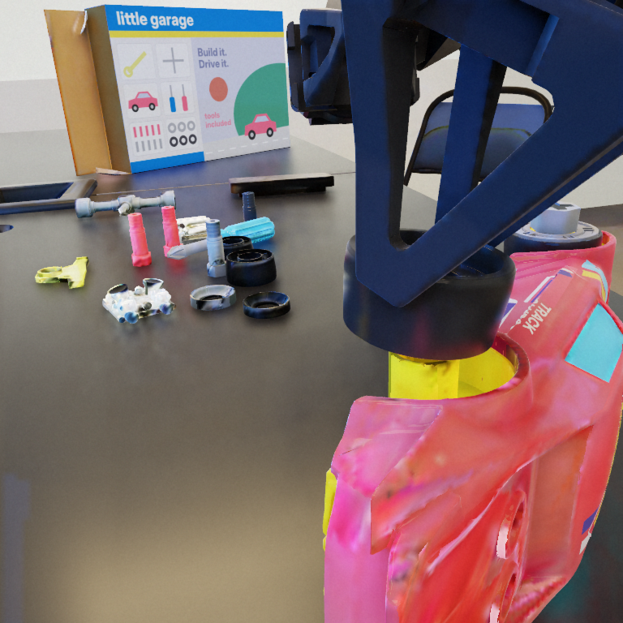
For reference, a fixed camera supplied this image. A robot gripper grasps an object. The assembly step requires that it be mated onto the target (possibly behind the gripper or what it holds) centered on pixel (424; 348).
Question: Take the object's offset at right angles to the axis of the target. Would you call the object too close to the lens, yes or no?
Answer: No
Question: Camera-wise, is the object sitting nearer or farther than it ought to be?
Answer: farther
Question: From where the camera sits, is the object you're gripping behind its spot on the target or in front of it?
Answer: Behind
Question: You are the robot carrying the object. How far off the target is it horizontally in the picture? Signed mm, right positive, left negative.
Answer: -2.2 mm
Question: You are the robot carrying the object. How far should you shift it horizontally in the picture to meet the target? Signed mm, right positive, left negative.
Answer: +2.2 mm
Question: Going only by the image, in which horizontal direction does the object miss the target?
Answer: Leftward
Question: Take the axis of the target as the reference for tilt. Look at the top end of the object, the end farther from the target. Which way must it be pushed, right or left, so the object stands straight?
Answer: Left
